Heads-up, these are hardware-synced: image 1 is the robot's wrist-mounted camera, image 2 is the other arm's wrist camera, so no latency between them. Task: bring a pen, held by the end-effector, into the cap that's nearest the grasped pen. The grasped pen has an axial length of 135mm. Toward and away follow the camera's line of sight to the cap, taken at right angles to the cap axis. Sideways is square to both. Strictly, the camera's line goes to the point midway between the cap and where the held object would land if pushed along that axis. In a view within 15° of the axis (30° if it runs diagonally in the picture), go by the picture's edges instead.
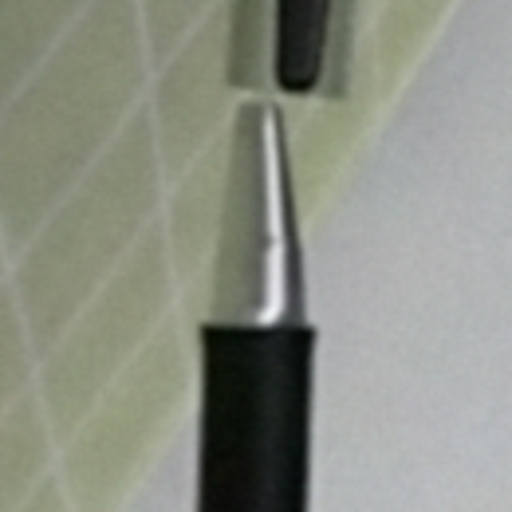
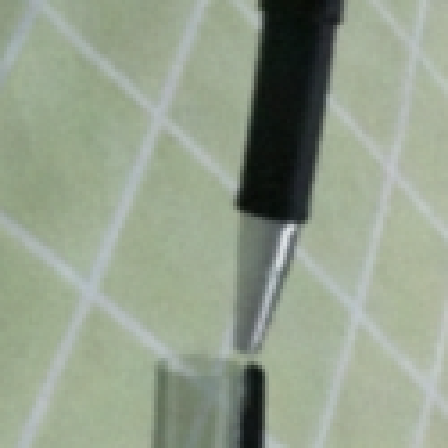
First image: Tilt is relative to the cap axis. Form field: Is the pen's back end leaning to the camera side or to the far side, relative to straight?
The back end leans 6° to the camera side.
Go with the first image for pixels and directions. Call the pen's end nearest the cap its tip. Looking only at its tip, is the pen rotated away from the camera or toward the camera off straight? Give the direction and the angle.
Away from the camera, 6°
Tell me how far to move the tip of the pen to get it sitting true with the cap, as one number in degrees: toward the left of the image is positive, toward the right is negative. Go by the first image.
-6°
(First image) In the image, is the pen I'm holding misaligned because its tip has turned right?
No
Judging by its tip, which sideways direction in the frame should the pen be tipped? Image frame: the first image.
Right
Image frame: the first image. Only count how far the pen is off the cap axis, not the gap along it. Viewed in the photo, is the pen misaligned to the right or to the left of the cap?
Left
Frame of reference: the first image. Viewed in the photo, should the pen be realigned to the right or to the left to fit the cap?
Right
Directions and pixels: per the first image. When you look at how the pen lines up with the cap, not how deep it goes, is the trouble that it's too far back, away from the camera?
No
